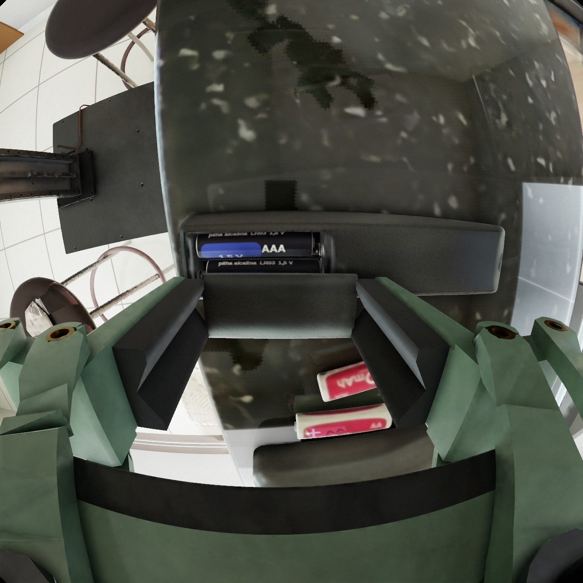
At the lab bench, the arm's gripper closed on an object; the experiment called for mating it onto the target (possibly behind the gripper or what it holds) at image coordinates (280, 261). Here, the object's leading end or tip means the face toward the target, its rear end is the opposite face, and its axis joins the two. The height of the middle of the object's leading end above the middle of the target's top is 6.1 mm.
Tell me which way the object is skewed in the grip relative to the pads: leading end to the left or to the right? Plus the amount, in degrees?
0 degrees
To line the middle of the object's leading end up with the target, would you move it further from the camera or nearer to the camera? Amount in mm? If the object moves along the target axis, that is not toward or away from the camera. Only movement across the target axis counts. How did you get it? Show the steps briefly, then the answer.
Leading end at (280, 306), target at (280, 261)
Gap along the axis ≈ 6.1 mm
Pushed straight on, it lands at (279, 300)
Its miss has a component of 39.0 px further from the camera
Scale that way ≈ 2.64 px/mm
Offset = 39.0 / 2.64 = 14.8 mm
So: 14.8 mm nearer
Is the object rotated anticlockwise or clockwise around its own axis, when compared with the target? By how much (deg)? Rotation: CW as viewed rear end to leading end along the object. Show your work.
Across its leading end, its midline runs from (206, 305) to (353, 306)
Matched to the target, that would run from (206, 306) to (353, 305)
So it's rolled about 1° clockwise
So: 1 degree clockwise
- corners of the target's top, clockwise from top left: (176, 225), (384, 223), (378, 297), (183, 299)
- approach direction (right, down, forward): [-0.04, -0.31, 0.95]
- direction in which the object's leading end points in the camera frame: [-0.04, -0.30, 0.95]
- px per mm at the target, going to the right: 2.8
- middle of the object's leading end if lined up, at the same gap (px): (280, 265)
